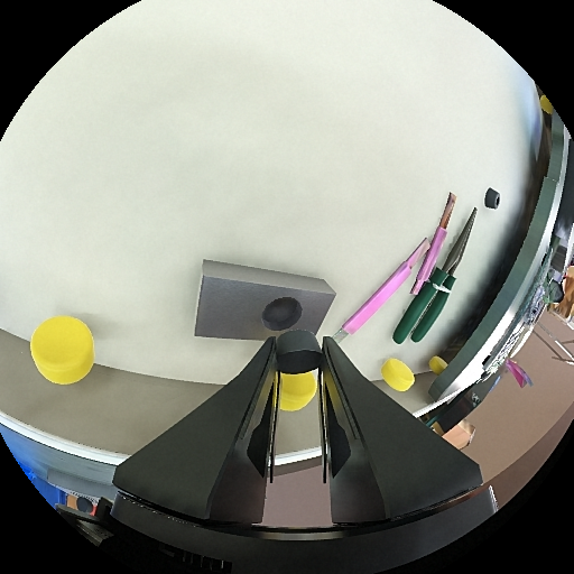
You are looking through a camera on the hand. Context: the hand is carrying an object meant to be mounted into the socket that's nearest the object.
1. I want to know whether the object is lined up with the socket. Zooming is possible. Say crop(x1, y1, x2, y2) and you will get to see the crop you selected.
crop(240, 270, 360, 390)
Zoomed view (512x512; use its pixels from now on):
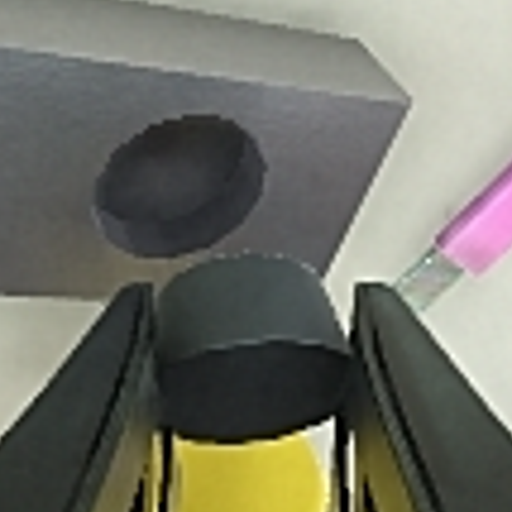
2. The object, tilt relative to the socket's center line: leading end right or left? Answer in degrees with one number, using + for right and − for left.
16
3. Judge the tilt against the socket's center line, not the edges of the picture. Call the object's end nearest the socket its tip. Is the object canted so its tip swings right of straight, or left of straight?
Right
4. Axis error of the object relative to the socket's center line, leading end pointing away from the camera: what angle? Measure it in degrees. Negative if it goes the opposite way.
-6
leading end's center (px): [237, 298]
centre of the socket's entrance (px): [181, 190]
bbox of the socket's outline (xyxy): [93, 114, 265, 258]
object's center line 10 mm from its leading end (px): [248, 382]
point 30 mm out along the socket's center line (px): [274, 375]
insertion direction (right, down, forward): [-0.32, -0.51, 0.80]
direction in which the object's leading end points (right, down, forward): [-0.09, -0.69, 0.72]
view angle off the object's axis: 58°
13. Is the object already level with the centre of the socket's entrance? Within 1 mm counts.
no
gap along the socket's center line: 19.2 mm
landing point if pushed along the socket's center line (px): [181, 188]
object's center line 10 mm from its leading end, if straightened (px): [272, 367]
